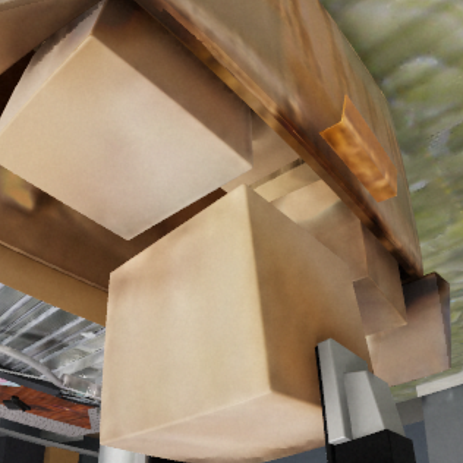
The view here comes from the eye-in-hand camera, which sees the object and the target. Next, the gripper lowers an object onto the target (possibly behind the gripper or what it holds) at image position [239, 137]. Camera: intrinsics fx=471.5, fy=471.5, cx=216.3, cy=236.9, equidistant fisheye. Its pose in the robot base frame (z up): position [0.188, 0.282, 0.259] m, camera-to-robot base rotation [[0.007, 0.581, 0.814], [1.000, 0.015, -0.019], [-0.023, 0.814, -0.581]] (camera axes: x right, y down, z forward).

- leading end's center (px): (230, 268)
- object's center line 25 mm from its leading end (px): (236, 337)
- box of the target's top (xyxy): [148, 61, 329, 196]
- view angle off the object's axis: 55 deg
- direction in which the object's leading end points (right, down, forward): [-0.05, -0.77, 0.63]
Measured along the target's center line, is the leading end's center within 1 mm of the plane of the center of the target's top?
no
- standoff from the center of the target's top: 70.2 mm
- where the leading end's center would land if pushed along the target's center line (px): (231, 124)
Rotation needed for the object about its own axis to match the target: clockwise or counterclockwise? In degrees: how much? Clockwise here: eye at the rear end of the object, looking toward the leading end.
clockwise, 1 deg
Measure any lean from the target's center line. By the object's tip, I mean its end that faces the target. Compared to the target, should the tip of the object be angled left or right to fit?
Right.
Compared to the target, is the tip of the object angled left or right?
Left.
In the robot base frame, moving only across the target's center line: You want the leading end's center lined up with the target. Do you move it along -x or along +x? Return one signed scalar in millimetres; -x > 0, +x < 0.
-7.4
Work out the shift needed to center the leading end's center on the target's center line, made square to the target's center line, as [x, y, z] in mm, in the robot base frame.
[7.4, 3.7, 0.0]
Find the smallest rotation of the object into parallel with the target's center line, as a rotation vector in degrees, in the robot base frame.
[4, 4, 0]
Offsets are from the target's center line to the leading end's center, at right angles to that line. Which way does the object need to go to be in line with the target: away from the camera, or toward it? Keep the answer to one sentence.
It needs to go away from the camera.
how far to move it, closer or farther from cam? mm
farther, 7.5 mm
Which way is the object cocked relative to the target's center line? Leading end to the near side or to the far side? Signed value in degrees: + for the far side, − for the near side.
4
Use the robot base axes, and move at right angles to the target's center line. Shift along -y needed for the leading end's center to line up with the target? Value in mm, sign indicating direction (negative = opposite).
-3.7
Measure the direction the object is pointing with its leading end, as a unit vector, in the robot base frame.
[0.06, -0.08, -1.00]
